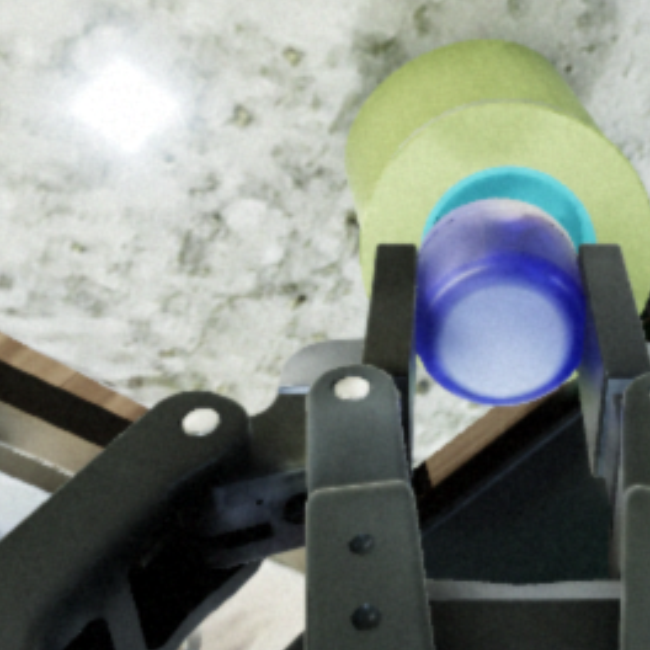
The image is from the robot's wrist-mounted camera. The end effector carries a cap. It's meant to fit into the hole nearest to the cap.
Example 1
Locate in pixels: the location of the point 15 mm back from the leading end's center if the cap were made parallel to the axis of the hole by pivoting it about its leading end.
(498, 294)
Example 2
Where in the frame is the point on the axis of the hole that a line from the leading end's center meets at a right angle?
(514, 288)
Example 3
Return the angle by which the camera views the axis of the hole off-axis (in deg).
13
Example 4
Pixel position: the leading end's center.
(496, 273)
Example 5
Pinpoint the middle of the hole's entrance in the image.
(508, 253)
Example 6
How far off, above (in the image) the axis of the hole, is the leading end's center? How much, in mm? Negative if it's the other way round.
3
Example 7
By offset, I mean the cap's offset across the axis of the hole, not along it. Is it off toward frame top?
Yes
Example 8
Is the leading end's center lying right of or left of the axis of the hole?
left
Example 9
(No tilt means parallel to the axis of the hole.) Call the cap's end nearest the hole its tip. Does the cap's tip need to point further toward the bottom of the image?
Yes
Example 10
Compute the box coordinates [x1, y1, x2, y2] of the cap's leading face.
[413, 197, 577, 343]
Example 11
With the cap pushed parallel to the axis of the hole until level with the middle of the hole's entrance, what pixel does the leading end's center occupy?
(492, 240)
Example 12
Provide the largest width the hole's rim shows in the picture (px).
163
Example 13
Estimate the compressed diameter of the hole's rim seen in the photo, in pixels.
157
